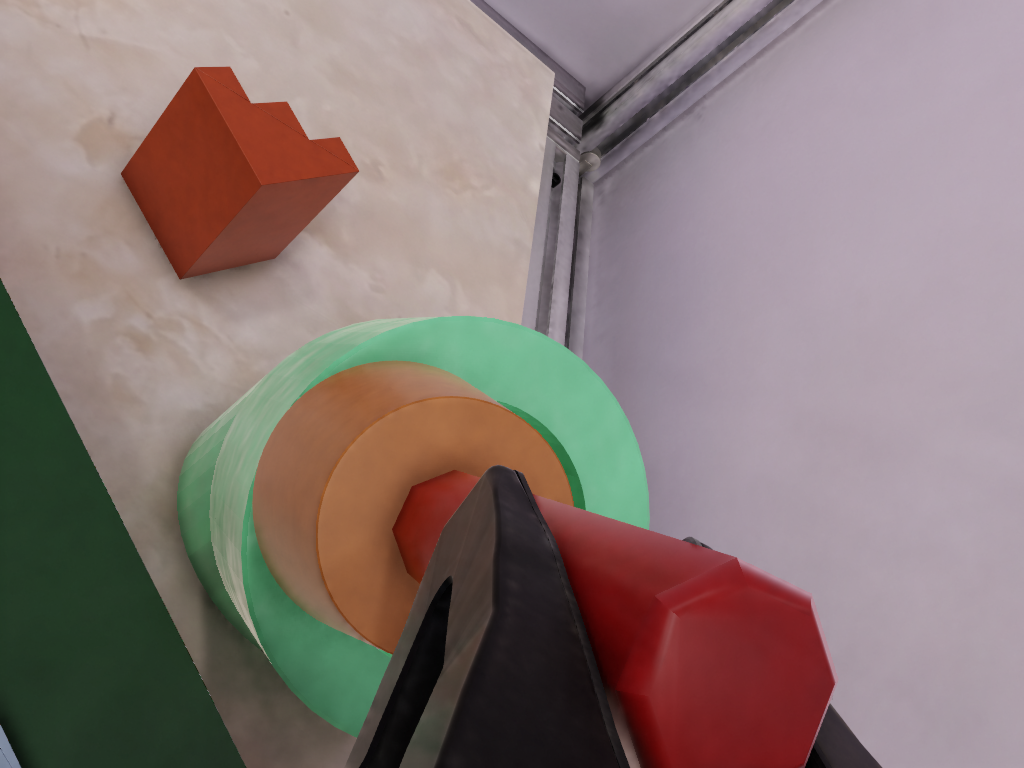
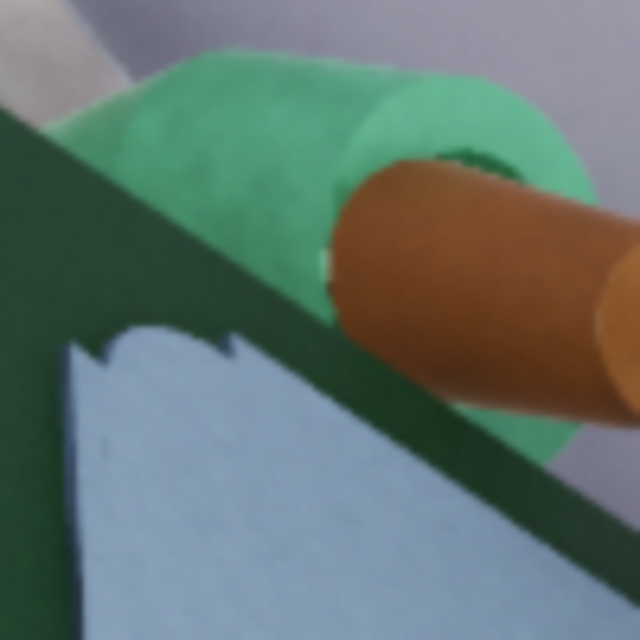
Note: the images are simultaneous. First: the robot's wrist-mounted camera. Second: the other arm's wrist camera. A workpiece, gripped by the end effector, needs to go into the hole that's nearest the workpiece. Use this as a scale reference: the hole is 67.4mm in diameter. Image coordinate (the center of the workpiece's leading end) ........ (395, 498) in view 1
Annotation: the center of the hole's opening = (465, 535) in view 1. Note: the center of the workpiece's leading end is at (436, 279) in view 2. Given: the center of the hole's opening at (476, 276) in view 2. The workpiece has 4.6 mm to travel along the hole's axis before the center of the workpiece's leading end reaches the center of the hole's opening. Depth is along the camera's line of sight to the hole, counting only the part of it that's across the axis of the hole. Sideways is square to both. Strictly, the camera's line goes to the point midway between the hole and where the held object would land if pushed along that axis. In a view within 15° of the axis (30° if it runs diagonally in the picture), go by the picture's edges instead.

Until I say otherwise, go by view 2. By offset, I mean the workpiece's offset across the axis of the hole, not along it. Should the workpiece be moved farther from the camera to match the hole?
Yes
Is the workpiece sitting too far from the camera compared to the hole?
No
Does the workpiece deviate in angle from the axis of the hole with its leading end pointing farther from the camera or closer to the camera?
Farther
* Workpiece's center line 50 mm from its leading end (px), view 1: (448, 528)
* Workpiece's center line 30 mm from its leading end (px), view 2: (576, 311)
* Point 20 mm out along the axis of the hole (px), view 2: (575, 296)
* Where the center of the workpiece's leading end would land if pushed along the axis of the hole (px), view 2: (414, 275)
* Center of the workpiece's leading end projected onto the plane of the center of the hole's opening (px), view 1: (389, 495)
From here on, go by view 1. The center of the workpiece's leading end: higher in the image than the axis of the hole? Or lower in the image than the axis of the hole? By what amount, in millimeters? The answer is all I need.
Higher, 0.2 mm
